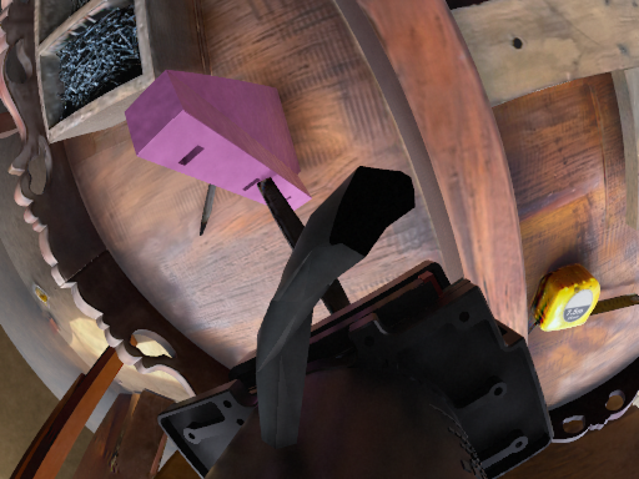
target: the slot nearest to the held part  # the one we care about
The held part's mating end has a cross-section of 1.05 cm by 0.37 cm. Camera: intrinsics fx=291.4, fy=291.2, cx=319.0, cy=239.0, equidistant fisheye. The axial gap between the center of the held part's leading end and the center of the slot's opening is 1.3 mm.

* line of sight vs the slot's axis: 65°
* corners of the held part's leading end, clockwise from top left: (256, 183), (270, 176), (270, 179), (256, 186)

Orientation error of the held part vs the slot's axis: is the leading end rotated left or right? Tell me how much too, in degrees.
0°
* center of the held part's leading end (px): (263, 181)
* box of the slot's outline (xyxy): [241, 177, 261, 191]
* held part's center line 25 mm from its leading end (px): (284, 217)
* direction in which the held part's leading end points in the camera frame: [-0.52, -0.84, 0.16]
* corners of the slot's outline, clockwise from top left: (241, 189), (257, 177), (261, 179), (245, 191)

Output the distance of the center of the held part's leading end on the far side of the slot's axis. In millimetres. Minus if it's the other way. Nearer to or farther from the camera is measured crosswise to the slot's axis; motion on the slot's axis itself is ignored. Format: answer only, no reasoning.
1.9

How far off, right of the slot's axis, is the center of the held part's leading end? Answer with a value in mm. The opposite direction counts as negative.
7.0

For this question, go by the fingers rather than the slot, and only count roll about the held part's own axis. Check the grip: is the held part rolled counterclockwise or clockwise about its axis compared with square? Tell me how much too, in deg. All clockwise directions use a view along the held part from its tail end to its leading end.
Can't tell exactly from this view: probably between 30° clockwise and 2° counterclockwise. I'd look again from closer, or from another side.
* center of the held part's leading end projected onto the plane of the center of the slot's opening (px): (262, 179)
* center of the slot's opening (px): (251, 184)

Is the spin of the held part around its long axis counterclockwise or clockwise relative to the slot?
clockwise
